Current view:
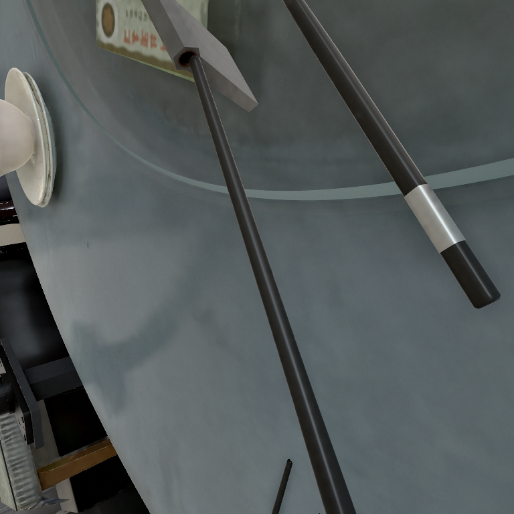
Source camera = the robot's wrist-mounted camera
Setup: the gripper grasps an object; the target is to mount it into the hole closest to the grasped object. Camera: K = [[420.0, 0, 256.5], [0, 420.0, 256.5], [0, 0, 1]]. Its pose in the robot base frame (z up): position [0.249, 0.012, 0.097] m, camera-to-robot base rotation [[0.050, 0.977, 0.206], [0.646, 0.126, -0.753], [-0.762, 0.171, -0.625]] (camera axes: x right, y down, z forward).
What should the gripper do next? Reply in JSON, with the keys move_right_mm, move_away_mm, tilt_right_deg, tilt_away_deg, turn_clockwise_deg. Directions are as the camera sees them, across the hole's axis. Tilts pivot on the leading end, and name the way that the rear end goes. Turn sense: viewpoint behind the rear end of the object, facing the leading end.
{"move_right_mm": -2.0, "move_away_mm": -0.4, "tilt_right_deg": 8, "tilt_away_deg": 2, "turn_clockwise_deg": 0}

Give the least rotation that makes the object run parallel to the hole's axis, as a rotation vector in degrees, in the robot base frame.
[-4, 5, 5]

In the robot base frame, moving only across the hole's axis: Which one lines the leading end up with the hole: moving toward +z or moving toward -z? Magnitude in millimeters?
+z, 1.7 mm

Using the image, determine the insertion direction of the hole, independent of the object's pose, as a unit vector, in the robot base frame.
[-0.80, -0.60, 0.00]

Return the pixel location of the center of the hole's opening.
(187, 58)

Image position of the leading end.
(193, 58)

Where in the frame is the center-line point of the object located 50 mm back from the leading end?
(230, 172)

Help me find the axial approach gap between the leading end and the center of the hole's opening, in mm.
1.1 mm

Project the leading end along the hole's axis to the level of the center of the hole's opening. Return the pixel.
(192, 56)
